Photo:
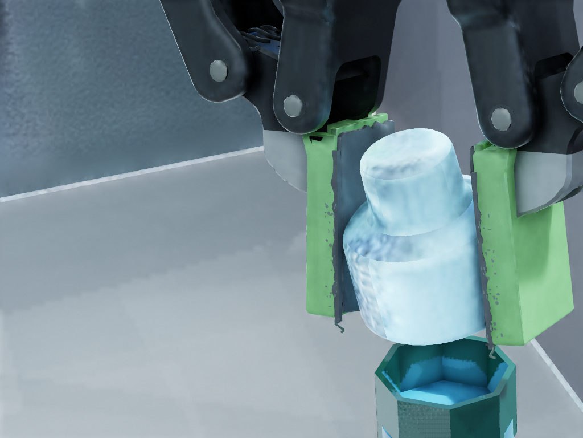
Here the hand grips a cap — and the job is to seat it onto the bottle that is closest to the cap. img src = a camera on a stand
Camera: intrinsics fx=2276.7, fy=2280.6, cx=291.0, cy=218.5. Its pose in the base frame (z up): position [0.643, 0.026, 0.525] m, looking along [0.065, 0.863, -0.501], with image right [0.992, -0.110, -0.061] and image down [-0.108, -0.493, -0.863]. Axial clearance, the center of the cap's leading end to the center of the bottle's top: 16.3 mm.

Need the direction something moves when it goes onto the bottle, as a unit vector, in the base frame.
[0.00, 0.00, -1.00]

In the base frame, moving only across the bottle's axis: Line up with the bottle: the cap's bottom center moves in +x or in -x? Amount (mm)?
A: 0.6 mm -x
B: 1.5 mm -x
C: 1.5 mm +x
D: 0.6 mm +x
A

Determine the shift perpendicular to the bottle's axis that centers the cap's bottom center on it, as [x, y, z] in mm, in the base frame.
[-0.6, -1.5, 0.0]

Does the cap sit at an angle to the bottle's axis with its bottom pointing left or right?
Right

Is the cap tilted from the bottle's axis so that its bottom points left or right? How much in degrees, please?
11.2 degrees right

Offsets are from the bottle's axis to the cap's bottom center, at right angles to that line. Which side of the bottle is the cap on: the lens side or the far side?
the far side

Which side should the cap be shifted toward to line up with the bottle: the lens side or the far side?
the lens side

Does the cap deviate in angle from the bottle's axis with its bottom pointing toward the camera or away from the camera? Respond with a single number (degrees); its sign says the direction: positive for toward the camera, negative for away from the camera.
-0.9

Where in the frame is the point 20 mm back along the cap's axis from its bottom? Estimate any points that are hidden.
x=422, y=217

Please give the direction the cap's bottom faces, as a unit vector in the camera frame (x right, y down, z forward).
[0.25, 0.83, 0.49]

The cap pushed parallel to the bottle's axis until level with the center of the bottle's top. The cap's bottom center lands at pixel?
x=446, y=364
